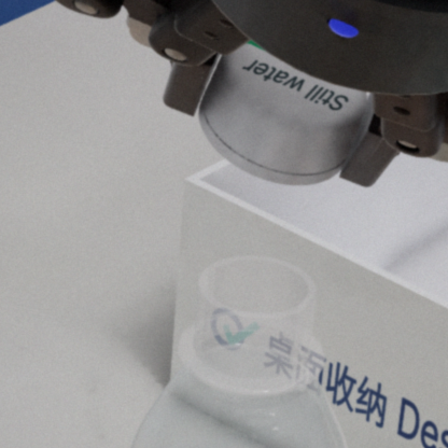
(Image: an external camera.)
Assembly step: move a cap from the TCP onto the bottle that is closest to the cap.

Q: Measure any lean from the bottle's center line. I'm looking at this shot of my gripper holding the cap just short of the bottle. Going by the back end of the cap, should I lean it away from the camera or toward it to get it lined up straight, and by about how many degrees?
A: Away from the camera, 9°
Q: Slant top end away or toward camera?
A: away
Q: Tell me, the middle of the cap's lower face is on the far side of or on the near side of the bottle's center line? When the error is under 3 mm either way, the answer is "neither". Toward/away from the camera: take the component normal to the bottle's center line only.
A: Far side
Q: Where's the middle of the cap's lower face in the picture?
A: (273, 132)
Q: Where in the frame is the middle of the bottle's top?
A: (257, 285)
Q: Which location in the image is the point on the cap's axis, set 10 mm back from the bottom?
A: (287, 96)
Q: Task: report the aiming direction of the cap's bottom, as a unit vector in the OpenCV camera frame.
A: [-0.34, 0.68, 0.65]
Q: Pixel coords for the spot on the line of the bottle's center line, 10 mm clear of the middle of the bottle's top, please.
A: (261, 245)
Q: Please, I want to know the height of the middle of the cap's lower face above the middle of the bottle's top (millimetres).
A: 35
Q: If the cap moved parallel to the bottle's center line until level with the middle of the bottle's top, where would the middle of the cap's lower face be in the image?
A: (259, 275)
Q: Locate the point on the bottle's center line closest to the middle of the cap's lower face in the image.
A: (270, 142)
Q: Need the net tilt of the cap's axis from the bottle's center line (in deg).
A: 16
